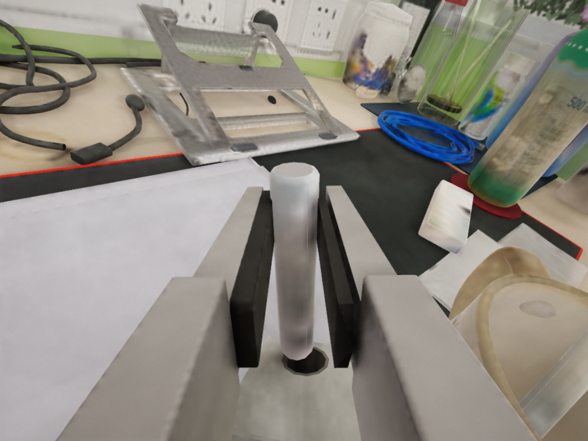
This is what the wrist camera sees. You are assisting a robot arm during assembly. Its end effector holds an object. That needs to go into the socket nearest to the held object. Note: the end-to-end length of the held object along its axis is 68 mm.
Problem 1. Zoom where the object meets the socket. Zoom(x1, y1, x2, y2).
zoom(210, 210, 390, 390)
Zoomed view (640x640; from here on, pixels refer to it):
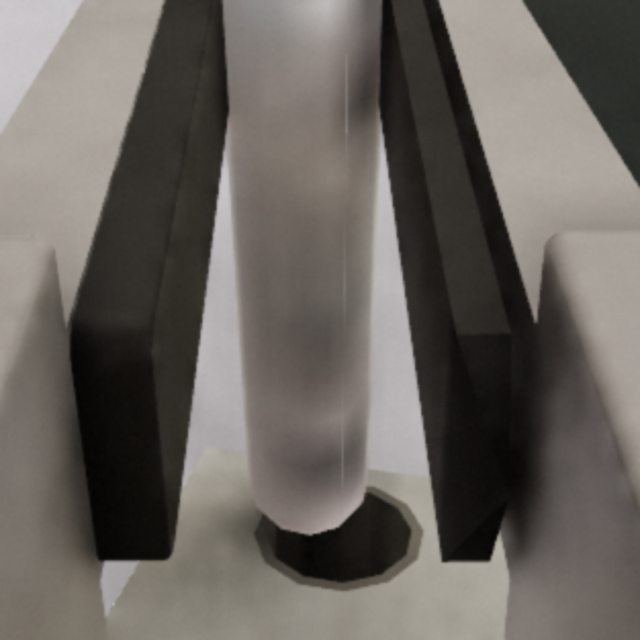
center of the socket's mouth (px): (338, 532)
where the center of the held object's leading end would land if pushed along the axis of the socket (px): (309, 530)
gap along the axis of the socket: 5 mm
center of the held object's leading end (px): (308, 485)
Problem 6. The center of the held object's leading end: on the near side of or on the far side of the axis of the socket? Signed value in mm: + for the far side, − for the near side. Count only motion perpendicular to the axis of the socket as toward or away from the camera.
0
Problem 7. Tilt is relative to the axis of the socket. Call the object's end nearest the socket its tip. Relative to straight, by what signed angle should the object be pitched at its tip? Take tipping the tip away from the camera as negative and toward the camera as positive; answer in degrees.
+22°
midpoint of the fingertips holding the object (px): (301, 1)
